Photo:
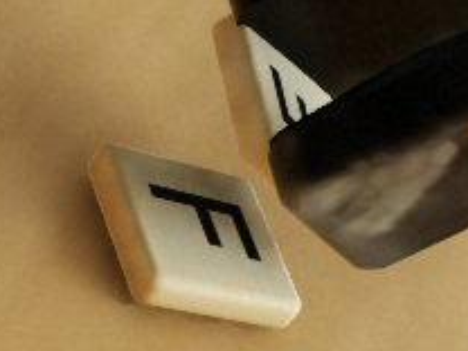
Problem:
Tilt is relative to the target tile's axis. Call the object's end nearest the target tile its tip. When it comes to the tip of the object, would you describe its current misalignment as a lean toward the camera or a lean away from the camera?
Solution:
Toward
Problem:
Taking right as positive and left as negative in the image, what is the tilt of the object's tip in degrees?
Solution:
-20.0°
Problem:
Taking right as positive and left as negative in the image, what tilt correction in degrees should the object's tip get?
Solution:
20.0°
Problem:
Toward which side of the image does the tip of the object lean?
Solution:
Left
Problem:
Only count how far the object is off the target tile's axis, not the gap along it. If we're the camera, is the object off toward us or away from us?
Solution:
away from us
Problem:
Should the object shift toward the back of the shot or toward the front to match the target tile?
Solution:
Toward the front
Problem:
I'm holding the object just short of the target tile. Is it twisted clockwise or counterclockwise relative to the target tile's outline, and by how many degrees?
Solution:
Clockwise, 4.5 degrees.
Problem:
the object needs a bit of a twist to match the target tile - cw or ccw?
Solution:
ccw
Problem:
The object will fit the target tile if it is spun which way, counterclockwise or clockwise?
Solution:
counterclockwise
